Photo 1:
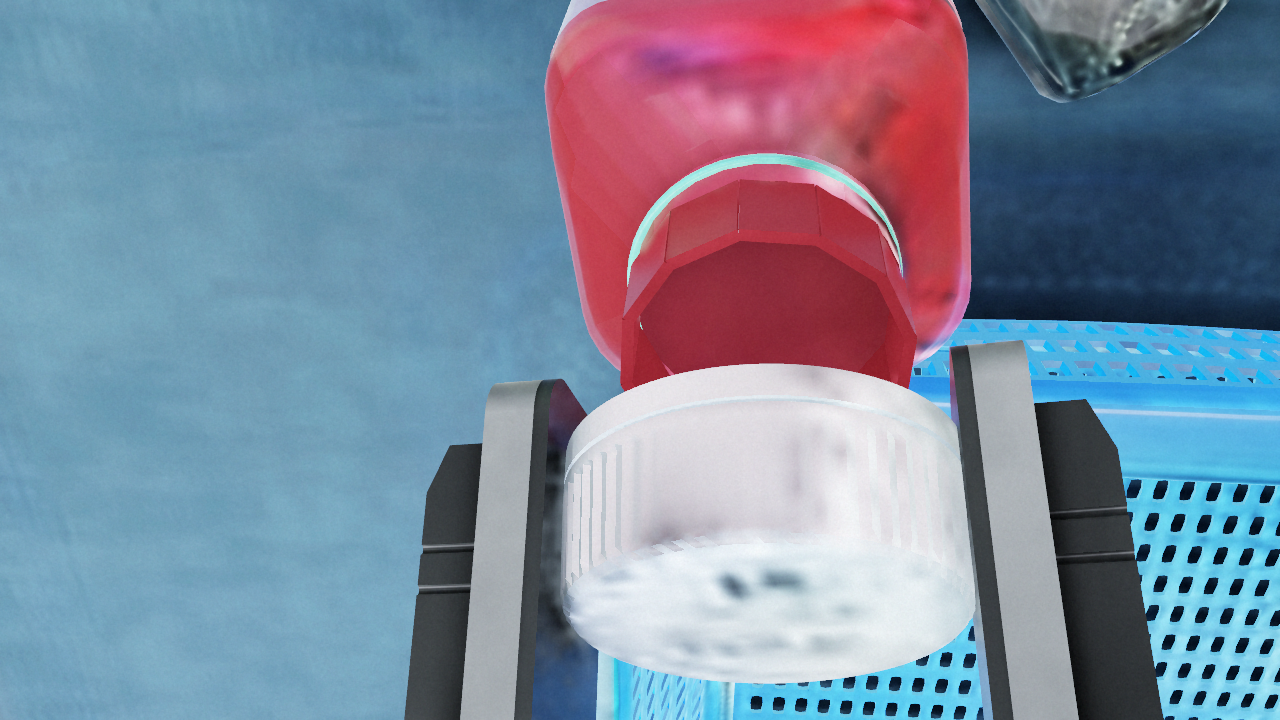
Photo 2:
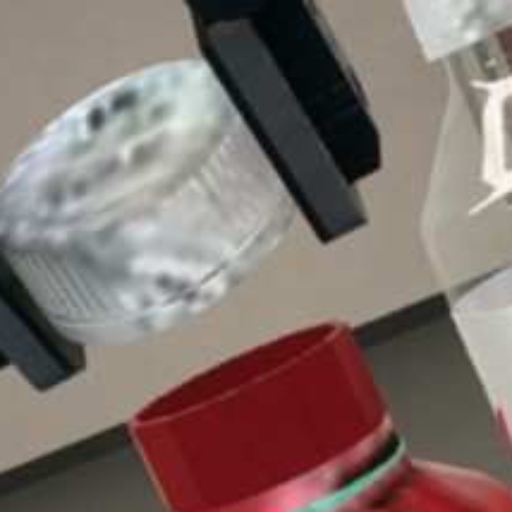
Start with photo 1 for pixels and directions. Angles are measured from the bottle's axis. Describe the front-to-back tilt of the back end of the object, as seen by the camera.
Leaning away from the camera

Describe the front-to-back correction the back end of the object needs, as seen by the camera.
Leaning toward the camera
